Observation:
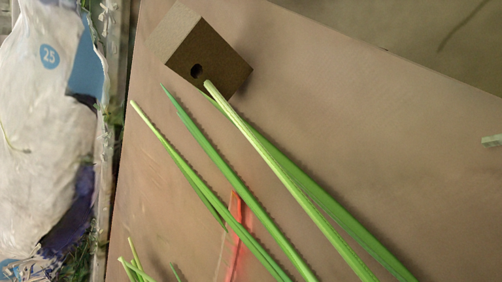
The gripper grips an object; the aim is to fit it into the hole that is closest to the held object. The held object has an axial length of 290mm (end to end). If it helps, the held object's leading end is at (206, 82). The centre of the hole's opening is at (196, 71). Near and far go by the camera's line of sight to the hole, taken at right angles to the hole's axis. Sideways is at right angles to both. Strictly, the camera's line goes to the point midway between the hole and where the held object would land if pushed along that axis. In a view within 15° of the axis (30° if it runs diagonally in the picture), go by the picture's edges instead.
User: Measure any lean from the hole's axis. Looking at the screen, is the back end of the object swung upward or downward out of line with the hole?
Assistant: downward
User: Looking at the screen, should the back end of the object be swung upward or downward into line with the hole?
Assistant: upward
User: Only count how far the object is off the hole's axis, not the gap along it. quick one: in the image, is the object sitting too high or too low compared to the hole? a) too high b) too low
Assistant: b
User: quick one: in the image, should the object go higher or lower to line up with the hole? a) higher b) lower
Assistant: a
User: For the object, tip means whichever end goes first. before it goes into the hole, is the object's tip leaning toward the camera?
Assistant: no
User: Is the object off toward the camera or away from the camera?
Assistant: away from the camera
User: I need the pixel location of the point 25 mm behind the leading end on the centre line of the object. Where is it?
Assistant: (226, 106)
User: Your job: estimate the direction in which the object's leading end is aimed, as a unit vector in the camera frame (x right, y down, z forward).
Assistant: [-0.49, -0.60, 0.63]
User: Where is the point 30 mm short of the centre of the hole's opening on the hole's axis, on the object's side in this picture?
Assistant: (226, 97)
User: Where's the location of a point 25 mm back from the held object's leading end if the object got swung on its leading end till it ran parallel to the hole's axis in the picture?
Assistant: (230, 104)
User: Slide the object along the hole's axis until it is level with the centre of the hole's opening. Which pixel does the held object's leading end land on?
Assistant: (205, 81)
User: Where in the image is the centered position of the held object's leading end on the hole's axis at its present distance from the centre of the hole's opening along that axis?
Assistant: (197, 72)
